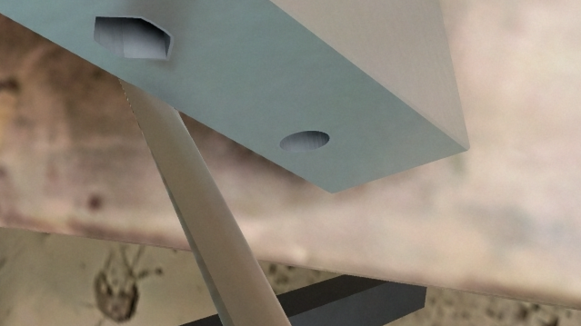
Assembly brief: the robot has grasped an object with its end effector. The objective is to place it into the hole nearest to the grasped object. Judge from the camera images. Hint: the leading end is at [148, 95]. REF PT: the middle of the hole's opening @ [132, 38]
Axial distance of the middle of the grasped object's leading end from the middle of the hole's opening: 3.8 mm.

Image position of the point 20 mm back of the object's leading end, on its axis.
[197, 198]
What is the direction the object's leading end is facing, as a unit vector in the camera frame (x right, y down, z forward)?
[-0.31, -0.74, 0.60]
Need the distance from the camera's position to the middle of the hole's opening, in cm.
15.1 cm
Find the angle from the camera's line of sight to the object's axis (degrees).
49
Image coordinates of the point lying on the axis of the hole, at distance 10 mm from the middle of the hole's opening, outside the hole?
[138, 103]
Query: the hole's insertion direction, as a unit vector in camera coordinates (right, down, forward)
[-0.07, -0.92, 0.38]
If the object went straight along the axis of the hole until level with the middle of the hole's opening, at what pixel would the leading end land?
[146, 71]
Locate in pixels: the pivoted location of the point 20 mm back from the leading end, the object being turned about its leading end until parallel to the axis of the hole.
[160, 225]
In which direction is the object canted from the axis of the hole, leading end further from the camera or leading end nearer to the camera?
Further
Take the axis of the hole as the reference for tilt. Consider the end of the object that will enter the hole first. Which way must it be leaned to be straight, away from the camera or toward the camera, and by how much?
Toward the camera, 16°
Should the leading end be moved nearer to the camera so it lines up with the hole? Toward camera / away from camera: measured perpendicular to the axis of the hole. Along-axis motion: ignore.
Yes
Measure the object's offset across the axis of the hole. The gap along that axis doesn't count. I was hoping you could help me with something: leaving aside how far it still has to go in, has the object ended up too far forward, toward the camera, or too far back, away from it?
back
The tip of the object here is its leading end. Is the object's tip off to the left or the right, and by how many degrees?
The left, 15°
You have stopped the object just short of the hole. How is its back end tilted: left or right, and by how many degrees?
Right, 15°
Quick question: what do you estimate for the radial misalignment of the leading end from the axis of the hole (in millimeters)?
10.0
